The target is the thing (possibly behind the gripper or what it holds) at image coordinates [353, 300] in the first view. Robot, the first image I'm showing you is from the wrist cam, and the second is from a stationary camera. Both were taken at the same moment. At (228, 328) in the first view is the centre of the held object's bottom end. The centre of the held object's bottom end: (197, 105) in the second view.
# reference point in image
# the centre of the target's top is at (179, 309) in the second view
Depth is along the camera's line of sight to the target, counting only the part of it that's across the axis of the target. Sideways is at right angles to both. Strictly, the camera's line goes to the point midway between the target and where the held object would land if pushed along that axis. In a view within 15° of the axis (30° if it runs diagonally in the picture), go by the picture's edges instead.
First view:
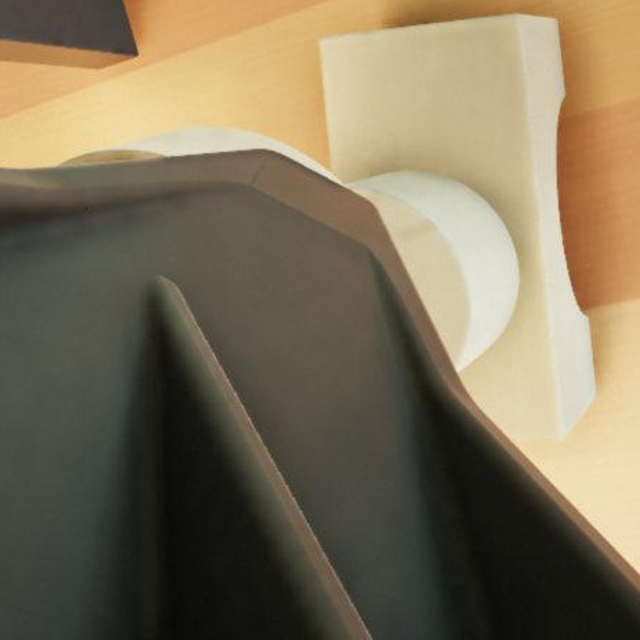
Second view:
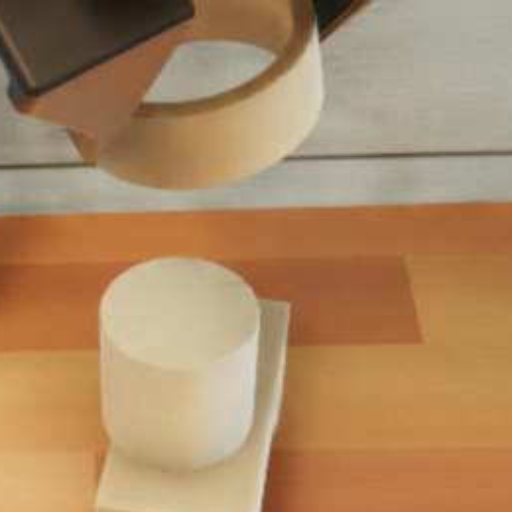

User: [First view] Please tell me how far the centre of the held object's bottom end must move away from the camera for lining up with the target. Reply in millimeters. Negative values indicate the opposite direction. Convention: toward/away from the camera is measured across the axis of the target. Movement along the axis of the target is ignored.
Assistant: 3
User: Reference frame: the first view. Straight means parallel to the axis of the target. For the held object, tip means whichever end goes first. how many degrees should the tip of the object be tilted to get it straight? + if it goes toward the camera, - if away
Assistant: -9°
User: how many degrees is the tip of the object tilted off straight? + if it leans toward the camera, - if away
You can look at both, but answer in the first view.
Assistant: +9°
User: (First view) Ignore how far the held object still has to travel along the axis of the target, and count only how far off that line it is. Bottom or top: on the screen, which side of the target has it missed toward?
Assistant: top
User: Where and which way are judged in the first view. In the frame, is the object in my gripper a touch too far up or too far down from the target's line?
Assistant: up
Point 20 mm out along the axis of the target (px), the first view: (297, 329)
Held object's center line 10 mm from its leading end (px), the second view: (189, 57)
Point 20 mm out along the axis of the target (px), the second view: (180, 226)
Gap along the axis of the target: 43 mm
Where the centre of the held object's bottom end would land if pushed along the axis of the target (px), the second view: (192, 295)
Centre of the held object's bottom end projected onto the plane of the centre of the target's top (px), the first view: (364, 267)
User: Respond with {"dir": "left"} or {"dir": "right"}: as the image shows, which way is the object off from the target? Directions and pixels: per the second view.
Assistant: {"dir": "right"}
